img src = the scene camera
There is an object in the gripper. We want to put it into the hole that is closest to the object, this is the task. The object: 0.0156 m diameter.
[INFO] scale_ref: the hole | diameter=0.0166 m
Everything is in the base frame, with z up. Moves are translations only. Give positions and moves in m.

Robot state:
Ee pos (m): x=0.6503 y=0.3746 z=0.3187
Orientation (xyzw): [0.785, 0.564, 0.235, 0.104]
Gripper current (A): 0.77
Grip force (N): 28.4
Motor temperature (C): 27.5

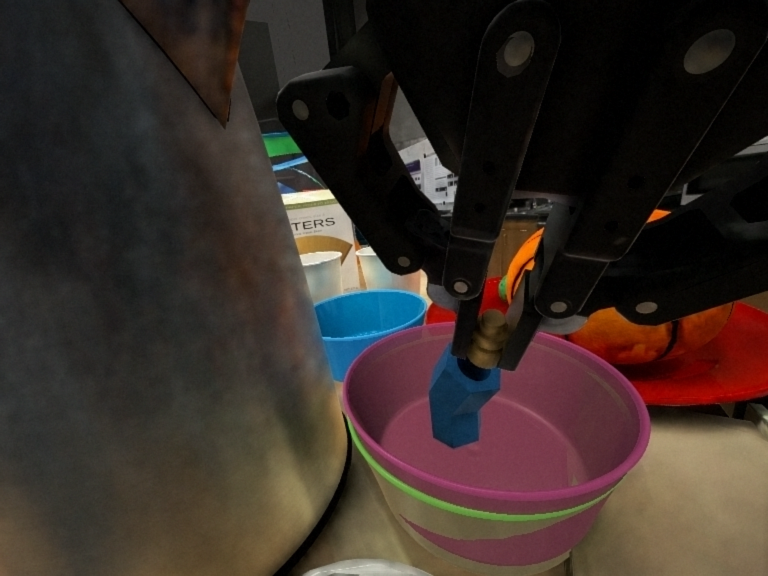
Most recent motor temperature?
27.5 C
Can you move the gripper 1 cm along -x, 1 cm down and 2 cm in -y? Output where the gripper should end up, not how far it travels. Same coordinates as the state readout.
x=0.6403 y=0.3546 z=0.3087
